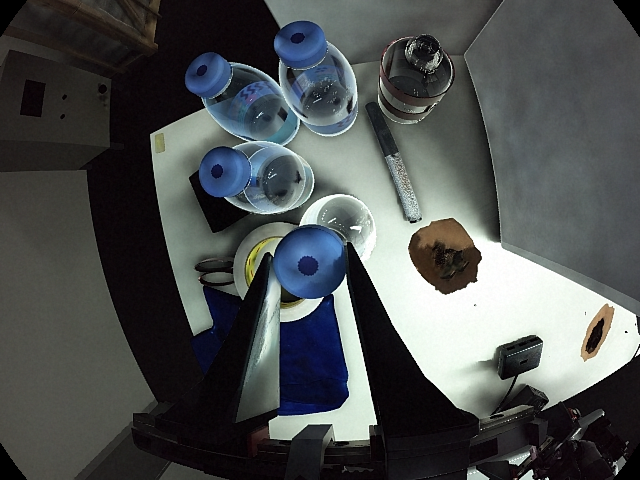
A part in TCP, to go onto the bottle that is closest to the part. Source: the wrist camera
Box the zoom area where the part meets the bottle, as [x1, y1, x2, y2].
[240, 170, 370, 300]
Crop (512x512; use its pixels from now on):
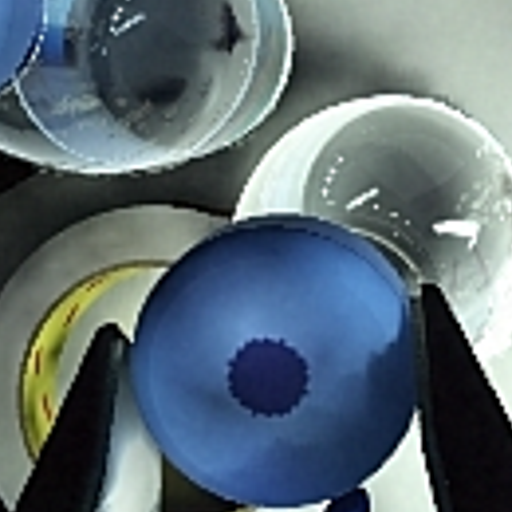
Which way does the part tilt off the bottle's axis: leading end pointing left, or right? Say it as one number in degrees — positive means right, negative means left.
-4
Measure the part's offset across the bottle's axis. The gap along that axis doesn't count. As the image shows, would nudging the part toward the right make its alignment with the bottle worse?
No
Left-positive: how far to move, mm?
-2.1 mm
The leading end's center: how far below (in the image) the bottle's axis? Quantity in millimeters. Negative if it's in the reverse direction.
-3.2
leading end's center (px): [285, 346]
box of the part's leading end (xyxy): [153, 212, 421, 472]
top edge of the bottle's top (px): [346, 201]
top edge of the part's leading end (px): [283, 212]
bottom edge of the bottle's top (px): [345, 410]
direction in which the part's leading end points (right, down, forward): [0.10, -0.20, 0.97]
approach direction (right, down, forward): [0.16, -0.17, 0.97]
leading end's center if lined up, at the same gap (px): [303, 374]
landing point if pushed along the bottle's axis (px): [332, 287]
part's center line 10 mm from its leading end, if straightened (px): [267, 368]
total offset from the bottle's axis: 3.9 mm
